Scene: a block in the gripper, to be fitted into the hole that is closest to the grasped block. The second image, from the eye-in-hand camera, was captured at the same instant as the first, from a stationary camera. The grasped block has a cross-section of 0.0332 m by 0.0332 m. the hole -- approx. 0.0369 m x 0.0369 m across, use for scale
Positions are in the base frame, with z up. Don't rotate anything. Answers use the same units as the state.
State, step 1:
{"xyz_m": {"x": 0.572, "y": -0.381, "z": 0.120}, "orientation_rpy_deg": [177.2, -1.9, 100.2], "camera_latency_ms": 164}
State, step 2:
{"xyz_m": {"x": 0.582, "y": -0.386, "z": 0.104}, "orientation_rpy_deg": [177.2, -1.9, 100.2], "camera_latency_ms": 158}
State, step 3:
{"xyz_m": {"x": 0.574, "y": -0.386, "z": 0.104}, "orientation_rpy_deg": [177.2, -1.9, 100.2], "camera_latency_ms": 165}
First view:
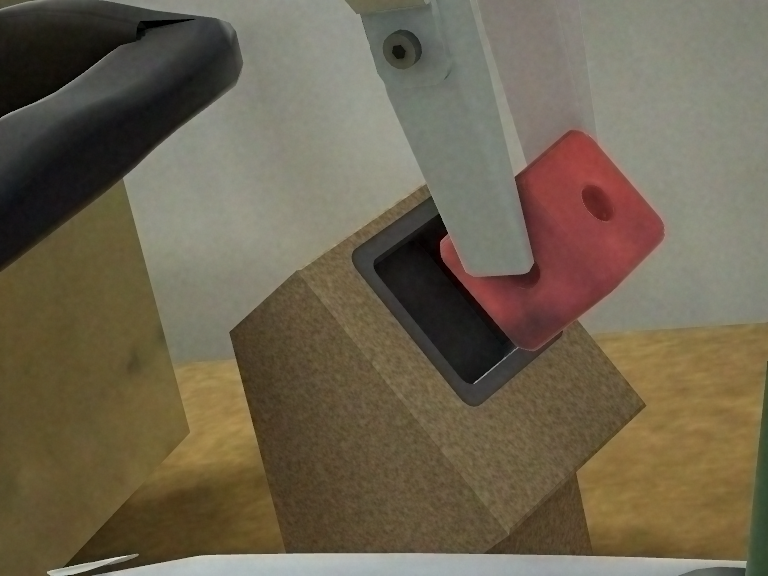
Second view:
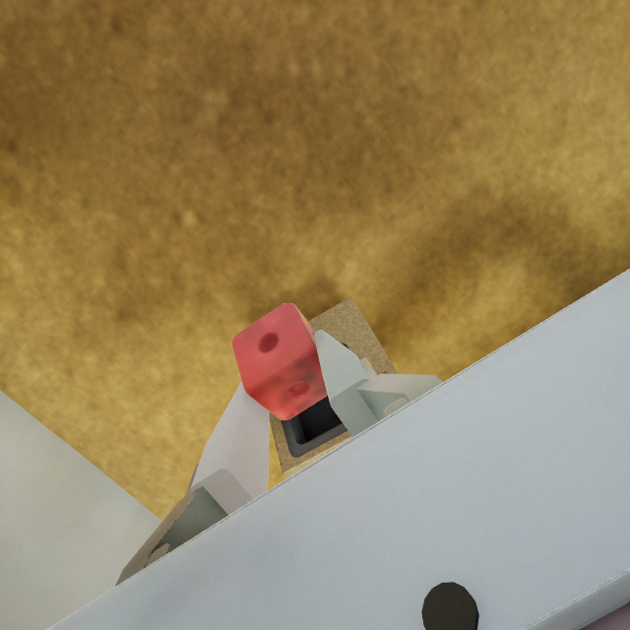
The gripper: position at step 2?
{"x": 0.582, "y": -0.386, "z": 0.104}
